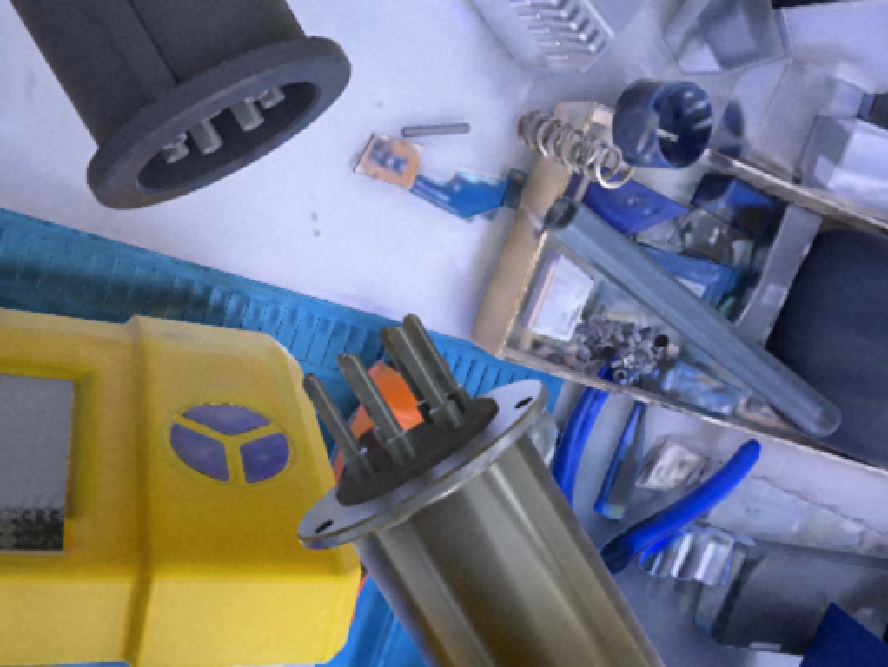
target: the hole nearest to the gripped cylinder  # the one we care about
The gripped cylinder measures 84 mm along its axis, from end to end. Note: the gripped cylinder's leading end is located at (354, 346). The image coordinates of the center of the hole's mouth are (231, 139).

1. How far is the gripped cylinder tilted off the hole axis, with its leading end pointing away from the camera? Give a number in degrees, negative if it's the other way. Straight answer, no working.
-1
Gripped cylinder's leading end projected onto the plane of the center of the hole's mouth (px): (221, 122)

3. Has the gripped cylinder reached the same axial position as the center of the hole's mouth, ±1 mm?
No
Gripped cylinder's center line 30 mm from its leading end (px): (506, 597)

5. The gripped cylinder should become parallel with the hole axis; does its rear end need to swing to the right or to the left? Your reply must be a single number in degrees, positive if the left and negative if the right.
+1
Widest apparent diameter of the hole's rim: 201 px
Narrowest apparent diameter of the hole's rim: 51 px
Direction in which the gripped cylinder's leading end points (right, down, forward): [-0.51, -0.86, -0.08]

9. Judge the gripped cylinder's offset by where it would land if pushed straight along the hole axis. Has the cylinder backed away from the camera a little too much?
No
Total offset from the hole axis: 7 mm
